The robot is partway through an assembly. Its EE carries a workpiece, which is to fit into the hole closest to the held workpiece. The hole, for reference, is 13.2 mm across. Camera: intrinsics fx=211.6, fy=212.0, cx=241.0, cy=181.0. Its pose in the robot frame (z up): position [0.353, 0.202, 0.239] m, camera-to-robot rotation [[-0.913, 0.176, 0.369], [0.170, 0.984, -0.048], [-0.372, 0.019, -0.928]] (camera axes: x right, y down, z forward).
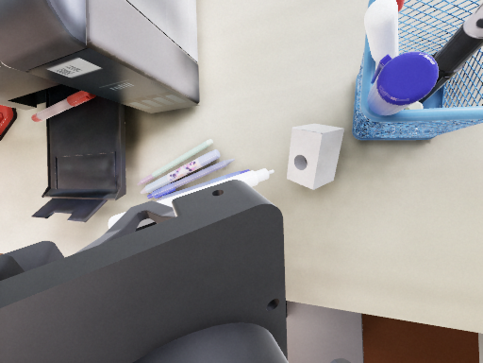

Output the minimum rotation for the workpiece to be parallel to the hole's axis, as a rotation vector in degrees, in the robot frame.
[2, -14, 1]
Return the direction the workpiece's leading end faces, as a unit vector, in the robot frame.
[-0.73, -0.16, -0.66]
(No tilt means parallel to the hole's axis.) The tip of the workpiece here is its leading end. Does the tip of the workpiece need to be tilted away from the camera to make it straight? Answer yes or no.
yes
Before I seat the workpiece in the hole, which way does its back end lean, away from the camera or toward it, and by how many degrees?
Away from the camera, by 14 degrees.
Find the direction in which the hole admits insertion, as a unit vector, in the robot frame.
[-0.55, -0.15, -0.82]
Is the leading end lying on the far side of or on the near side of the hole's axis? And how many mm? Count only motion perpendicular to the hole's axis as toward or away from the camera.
7.4 mm to the far side
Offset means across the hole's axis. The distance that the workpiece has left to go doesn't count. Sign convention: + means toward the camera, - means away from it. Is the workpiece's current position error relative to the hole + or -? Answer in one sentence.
The error is -.
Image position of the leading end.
x=273, y=171
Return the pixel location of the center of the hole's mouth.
x=300, y=162
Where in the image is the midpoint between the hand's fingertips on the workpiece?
x=145, y=214
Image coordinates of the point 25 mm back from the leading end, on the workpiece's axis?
x=246, y=180
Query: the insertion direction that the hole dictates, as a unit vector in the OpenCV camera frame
[0.78, -0.26, 0.57]
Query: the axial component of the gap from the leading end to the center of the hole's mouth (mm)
24.8
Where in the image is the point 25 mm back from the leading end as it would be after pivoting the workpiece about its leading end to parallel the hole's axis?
x=249, y=178
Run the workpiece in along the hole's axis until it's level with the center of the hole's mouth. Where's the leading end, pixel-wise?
x=293, y=164
